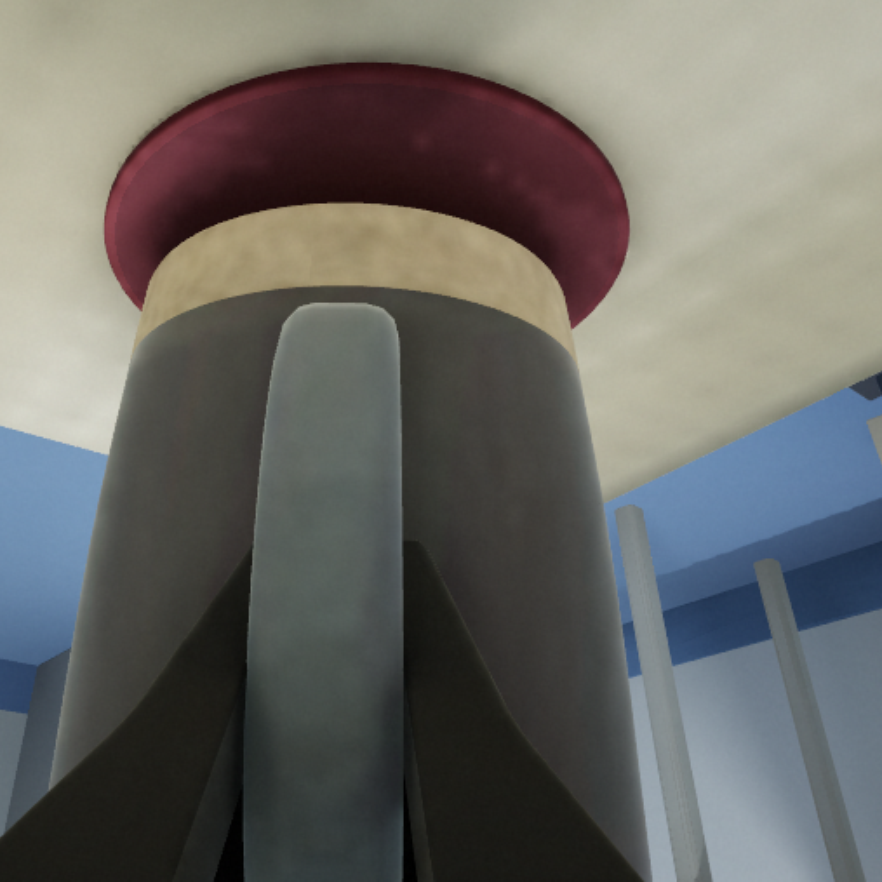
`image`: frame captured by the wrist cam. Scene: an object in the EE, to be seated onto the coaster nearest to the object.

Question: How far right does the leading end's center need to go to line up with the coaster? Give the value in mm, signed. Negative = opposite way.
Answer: 1.7
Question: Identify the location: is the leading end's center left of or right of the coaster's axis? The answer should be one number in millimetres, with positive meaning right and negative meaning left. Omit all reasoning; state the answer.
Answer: -1.7
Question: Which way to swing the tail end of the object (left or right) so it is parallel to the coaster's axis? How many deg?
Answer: 0.8° right
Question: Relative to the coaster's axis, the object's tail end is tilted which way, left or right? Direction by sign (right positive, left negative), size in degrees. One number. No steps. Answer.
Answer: -0.8
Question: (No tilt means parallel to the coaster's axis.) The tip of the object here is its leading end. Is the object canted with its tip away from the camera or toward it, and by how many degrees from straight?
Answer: Tip toward the camera, 7.4°
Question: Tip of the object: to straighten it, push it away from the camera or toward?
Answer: Away
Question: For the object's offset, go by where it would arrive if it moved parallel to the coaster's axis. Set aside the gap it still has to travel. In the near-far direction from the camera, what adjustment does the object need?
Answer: Move it nearer the camera.
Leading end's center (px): (356, 312)
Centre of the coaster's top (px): (366, 264)
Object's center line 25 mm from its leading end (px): (353, 447)
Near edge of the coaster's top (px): (368, 68)
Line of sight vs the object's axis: 63.3°
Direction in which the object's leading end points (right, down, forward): [0.02, -0.84, 0.54]
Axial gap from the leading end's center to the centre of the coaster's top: 5.4 mm
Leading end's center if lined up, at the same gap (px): (366, 288)
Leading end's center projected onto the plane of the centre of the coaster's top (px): (356, 287)
